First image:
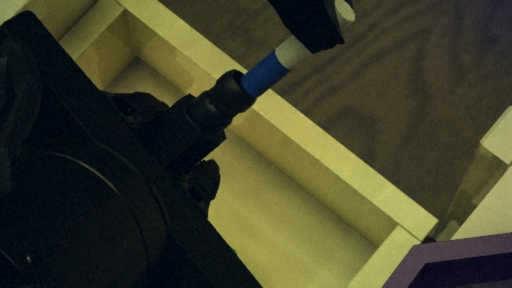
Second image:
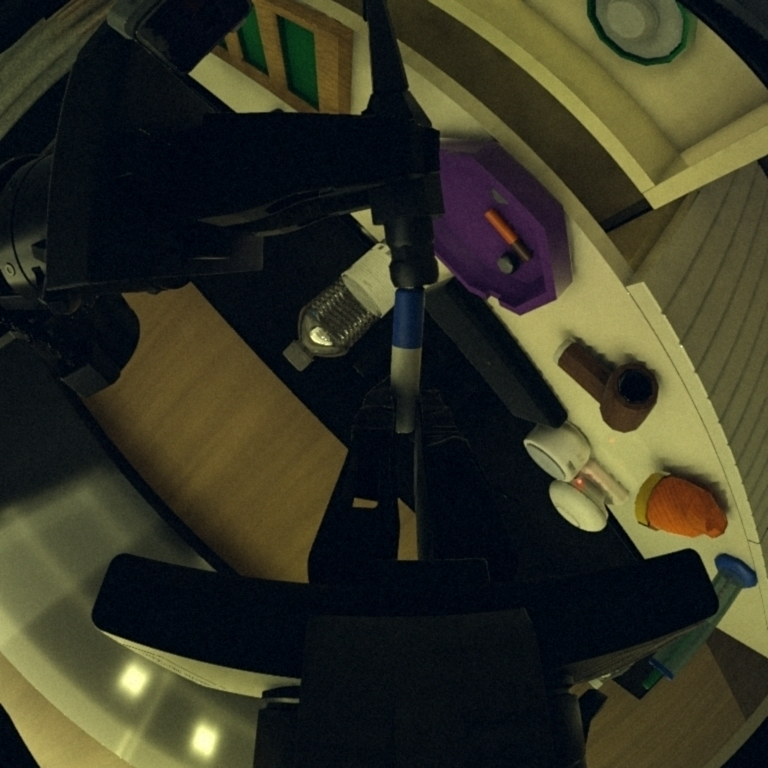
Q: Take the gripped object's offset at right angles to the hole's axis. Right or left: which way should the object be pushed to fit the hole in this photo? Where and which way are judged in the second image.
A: It should be pushed to the right.
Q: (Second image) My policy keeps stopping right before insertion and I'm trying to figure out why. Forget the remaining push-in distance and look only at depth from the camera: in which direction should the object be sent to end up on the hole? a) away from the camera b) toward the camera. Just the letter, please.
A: b
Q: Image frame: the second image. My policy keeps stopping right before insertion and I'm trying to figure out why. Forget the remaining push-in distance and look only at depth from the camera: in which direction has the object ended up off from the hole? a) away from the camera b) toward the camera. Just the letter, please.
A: a
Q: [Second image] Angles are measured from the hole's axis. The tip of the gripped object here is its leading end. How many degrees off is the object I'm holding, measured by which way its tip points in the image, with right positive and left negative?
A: 10°
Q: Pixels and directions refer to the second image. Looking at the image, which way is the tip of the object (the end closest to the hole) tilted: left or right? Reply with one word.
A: right
